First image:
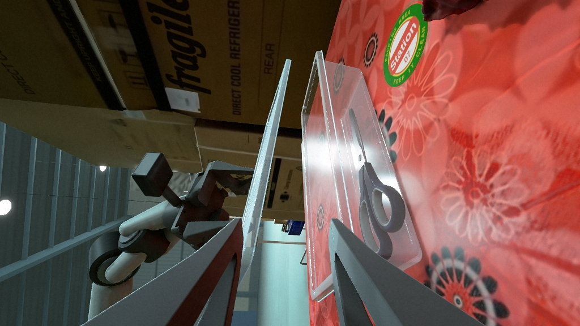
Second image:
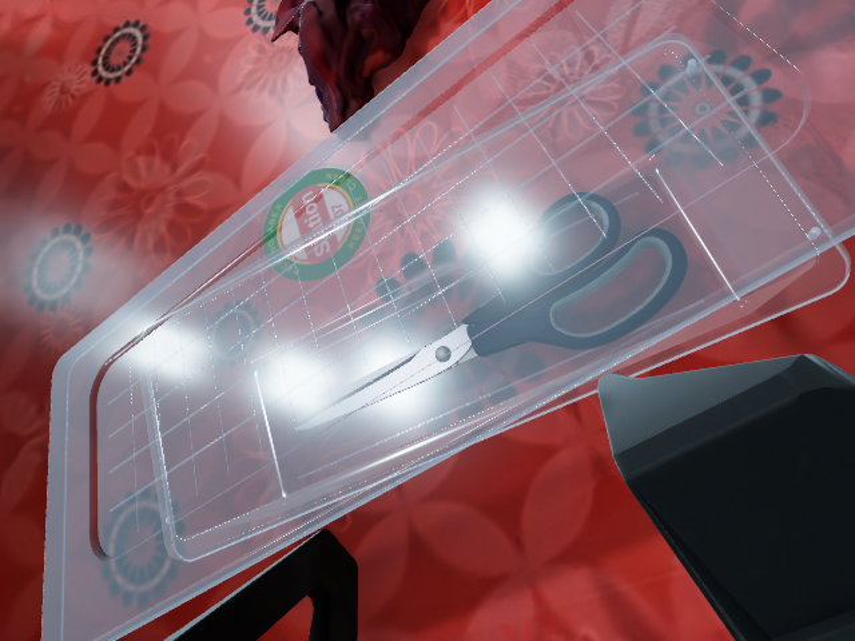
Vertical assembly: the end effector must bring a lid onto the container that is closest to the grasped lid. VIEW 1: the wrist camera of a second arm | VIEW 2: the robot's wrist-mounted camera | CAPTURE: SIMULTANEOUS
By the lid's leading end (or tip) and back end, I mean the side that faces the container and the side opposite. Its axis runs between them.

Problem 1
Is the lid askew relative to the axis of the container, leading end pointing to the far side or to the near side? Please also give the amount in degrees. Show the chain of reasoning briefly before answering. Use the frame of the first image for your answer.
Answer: If it were straight, the lid would be seen about 89° from end-on
It's seen about 86° from end-on
Its back end leans 89 - 86 = 3° to the near side, so its leading end points to the far side
Answer: far side, 3°
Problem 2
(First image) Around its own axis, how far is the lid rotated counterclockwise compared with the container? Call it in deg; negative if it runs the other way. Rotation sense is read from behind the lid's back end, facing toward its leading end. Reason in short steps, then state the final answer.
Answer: Across its leading end, its midline runs from [237, 289] to [280, 93]
Matched to the container, that would run from [235, 293] to [282, 87]
So it's rolled about 4° counterclockwise
Answer: 4
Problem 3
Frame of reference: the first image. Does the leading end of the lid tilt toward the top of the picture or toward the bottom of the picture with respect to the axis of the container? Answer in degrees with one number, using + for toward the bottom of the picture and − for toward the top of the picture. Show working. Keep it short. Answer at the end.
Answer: Leading end at [266, 158]
10 mm back along its center line: [257, 155]
If it were straight, that would be at [257, 157]
The difference has a component of 1.6 px toward the top of the picture
At about 0.86 px/mm, that's 1.6 / 0.86 = 1.9 mm
Its back end leans asin(1.9 / 10) = 11° that way, so its leading end points toward the bottom of the picture
Answer: 11
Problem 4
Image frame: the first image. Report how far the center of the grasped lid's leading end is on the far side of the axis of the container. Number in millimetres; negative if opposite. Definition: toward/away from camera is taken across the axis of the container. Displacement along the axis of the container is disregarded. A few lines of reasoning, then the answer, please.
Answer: The first image: leading end at [266, 158], container at [314, 156]
The second image: leading end at [352, 294], container at [411, 307]
Let g be the gap along the axis, d the offset away from the first image's camera, and s the offset downward in the first image
s ≈ 6.6 mm
In the first image it looks 55.5 mm out along the axis: 0.98 g + 0.21 d = 55.5
In the second image it looks 7.0 mm across the axis (down is positive): 0.95 d - 0.32 s = 7.0
Solving: g = 54.6 mm, d = 9.6 mm
Answer: 9.6
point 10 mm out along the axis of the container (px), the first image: [305, 155]
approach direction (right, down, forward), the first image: [0.99, 0.09, 0.12]
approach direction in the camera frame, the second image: [0.35, 0.25, 0.90]
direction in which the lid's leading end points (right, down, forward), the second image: [0.50, 0.32, 0.81]
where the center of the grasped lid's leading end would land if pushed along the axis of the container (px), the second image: [418, 334]
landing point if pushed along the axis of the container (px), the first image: [311, 162]
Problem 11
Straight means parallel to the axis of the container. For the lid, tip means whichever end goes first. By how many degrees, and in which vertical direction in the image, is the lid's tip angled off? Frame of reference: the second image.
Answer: 6° down
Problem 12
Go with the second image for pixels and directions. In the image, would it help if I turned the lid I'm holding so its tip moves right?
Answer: No
